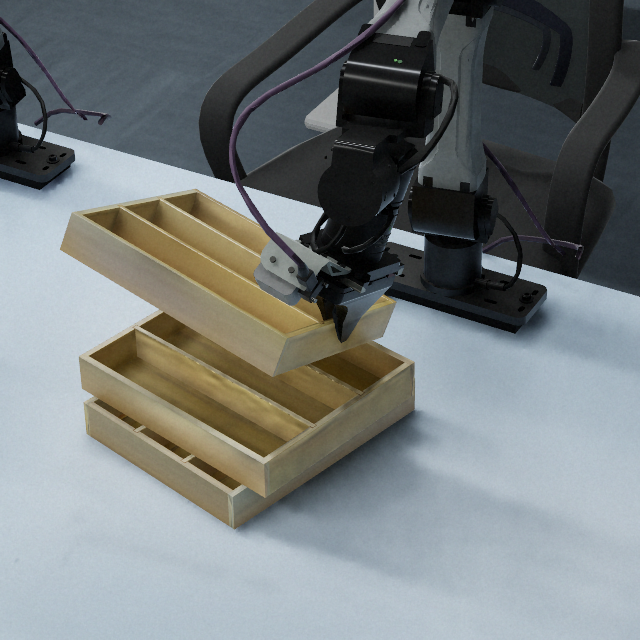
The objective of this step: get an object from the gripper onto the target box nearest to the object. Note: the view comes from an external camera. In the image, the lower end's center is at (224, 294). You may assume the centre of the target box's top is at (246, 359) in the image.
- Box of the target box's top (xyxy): [77, 267, 415, 464]
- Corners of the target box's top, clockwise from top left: (77, 356), (230, 267), (415, 361), (264, 464)
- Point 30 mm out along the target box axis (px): (245, 333)
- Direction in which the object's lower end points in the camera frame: [-0.34, 0.87, 0.36]
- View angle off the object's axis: 69 degrees
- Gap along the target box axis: 67.0 mm
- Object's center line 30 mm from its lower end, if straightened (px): (223, 268)
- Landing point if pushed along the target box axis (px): (227, 351)
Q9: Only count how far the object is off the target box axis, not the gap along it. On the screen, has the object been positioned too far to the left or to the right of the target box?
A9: It has been positioned too far to the left.
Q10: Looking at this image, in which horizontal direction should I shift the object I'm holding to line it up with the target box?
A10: To the right.
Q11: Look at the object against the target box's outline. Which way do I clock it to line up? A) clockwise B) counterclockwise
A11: A
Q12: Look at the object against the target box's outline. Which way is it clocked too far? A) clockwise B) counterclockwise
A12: B
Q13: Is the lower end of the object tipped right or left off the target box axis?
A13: Left
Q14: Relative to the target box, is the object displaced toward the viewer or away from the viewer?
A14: Away from the viewer
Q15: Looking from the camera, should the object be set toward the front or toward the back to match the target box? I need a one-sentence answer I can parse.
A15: It should be set toward the front.
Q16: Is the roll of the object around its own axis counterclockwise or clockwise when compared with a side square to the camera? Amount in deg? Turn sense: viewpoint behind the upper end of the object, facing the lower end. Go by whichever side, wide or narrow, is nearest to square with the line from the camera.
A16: Clockwise, 27 degrees
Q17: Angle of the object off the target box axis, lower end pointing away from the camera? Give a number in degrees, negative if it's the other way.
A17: -11
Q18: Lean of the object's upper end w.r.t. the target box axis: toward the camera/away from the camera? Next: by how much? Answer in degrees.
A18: Away, 11 degrees
